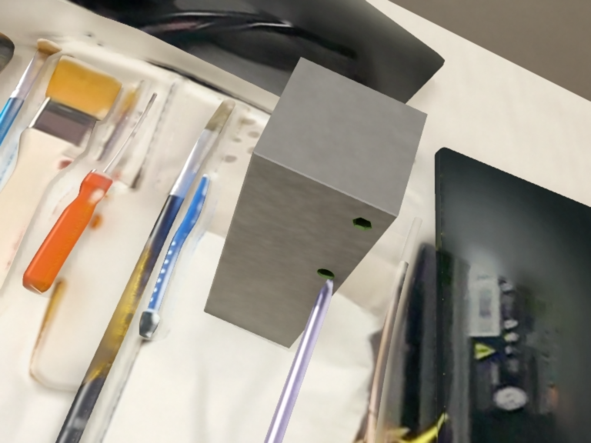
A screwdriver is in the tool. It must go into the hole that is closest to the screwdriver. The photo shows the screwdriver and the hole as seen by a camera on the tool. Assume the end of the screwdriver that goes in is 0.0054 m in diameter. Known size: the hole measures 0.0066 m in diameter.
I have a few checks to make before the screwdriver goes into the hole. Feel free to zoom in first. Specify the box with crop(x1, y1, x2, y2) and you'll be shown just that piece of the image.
crop(270, 230, 380, 340)
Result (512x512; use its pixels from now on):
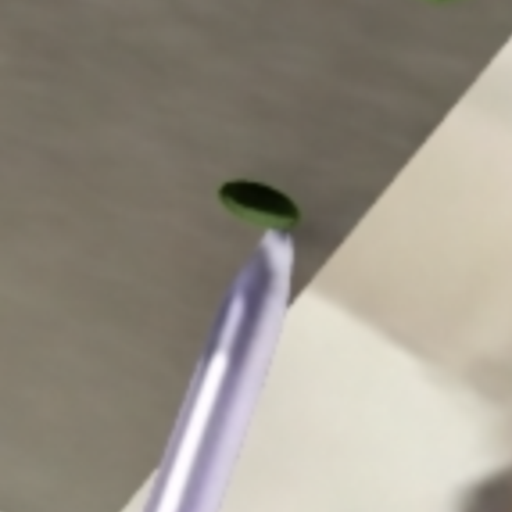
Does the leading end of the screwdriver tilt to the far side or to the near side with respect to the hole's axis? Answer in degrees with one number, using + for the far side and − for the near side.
0
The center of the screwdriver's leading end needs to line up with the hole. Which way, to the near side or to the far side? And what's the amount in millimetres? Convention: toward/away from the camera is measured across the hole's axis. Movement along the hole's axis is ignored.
near side, 4 mm
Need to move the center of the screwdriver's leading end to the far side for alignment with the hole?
no
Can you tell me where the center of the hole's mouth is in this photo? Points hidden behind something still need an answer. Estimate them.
(259, 204)
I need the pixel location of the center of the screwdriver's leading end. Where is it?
(280, 236)
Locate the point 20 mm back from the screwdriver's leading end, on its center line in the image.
(202, 455)
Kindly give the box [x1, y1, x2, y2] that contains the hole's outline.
[219, 180, 299, 228]
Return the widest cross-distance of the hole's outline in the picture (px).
84 px
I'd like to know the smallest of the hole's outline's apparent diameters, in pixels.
40 px
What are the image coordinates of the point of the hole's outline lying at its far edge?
(252, 223)
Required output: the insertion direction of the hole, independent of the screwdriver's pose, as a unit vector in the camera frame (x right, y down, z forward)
[0.32, -0.78, 0.53]
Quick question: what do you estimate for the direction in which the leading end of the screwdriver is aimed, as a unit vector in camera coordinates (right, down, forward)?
[0.33, -0.78, 0.53]
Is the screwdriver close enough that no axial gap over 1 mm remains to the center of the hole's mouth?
yes
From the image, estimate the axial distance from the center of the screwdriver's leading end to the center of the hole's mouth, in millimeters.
0 mm
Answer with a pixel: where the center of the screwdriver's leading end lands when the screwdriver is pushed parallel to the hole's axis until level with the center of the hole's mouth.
(280, 235)
